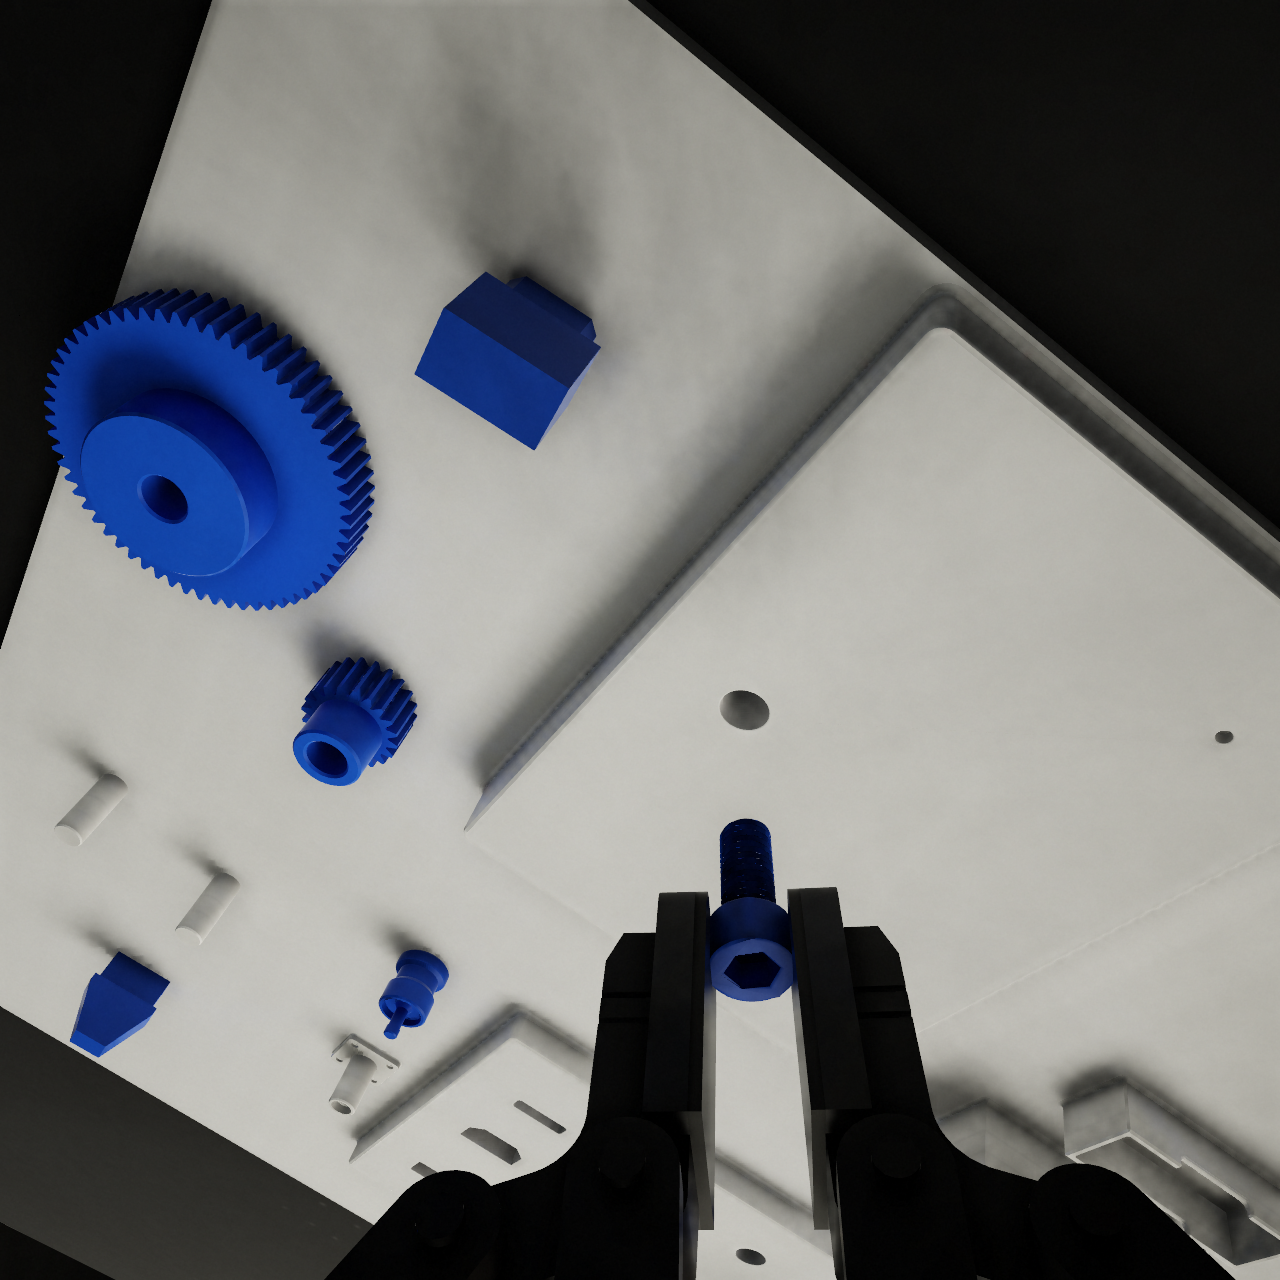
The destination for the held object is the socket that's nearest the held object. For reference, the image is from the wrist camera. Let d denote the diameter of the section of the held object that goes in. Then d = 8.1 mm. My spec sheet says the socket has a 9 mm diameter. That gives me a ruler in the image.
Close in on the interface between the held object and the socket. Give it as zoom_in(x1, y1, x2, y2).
zoom_in(480, 620, 930, 1070)
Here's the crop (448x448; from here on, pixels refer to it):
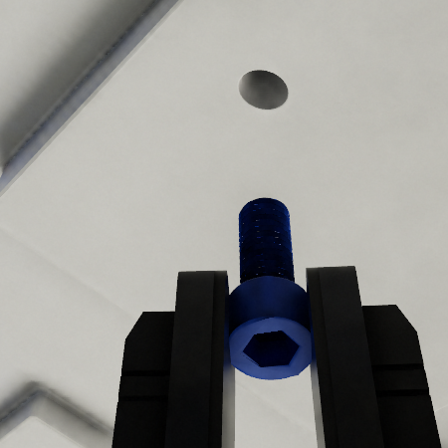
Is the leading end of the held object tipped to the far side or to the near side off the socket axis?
Far side
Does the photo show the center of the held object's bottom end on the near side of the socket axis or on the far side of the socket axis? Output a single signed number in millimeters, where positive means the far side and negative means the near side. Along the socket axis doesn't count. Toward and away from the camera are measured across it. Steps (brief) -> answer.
Leading end at (263, 215), socket at (263, 90)
Gap along the axis ≈ 30.7 mm
Pushed straight in, it lands at (295, 94)
Its miss has a component of 4.9 px to the near side
Scale that way ≈ 4.19 px/mm
Offset = 4.9 / 4.19 = 1.2 mm
Answer: -1.2
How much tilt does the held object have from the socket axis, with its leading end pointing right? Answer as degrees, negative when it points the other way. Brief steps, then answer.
Leading end at (263, 215)
20 mm back along its center line: (268, 307)
If it were straight, that would be at (238, 313)
The difference has a component of 27.2 px right
At about 7.0 px/mm, that's 27.2 / 7.0 = 3.9 mm
Its tail end leans asin(3.9 / 20) = 11° that way, so its leading end points left
Answer: -11
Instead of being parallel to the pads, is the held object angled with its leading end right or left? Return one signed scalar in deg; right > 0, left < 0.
0
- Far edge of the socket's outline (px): (258, 108)
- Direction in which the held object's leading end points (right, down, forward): [0.05, -0.51, 0.86]
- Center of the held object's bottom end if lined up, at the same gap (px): (227, 209)
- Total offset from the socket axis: 5.9 mm
